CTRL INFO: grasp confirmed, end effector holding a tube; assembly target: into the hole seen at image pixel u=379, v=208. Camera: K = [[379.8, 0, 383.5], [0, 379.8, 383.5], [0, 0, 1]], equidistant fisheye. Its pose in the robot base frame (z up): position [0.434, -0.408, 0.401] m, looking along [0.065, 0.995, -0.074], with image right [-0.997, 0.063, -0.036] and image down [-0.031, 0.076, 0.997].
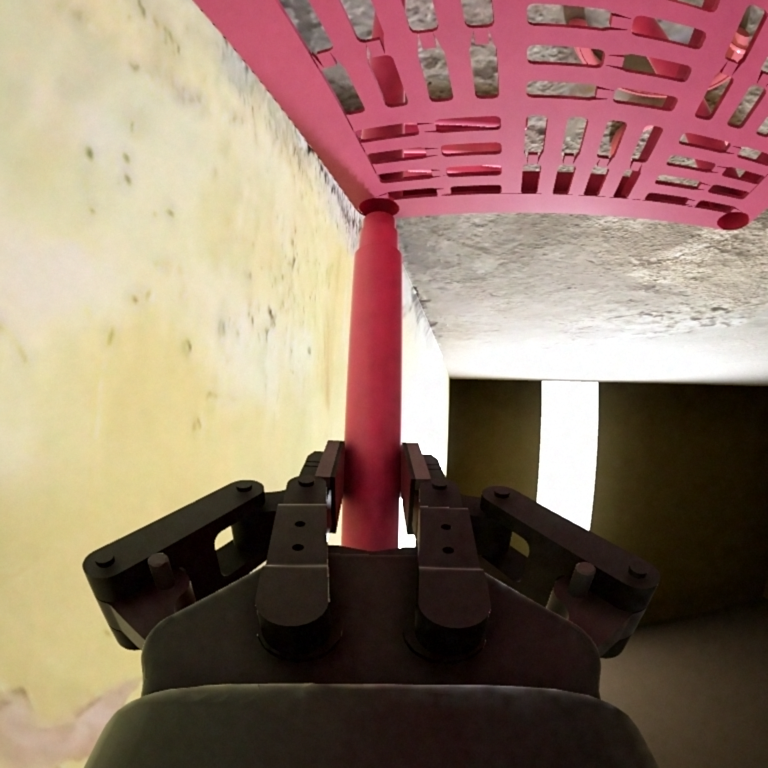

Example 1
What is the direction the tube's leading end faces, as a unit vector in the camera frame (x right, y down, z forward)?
[0.02, -0.96, 0.29]
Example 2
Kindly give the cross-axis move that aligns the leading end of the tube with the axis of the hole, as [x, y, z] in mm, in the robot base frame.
[-0.6, -11.0, 0.0]
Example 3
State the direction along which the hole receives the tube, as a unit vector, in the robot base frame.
[0.00, 0.00, -1.00]
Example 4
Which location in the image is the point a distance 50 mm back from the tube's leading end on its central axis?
(376, 300)
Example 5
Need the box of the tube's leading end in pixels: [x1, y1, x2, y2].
[362, 211, 395, 232]
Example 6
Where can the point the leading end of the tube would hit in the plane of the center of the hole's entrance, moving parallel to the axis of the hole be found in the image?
(379, 217)
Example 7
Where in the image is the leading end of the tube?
(379, 222)
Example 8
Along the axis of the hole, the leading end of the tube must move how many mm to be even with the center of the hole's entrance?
2.8 mm
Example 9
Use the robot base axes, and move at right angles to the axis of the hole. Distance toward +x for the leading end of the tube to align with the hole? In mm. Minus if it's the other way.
-0.6
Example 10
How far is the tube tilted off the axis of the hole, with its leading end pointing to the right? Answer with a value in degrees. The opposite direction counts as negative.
-0.6
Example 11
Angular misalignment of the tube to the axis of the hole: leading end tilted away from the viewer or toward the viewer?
Away
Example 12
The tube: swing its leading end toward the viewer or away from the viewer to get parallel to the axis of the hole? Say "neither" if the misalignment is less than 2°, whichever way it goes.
Toward
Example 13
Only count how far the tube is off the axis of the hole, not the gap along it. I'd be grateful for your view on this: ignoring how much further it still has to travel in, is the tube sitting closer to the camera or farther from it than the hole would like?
farther
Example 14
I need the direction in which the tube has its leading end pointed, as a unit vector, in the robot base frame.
[0.03, 0.22, -0.98]
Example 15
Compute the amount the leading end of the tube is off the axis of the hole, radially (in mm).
11.0 mm
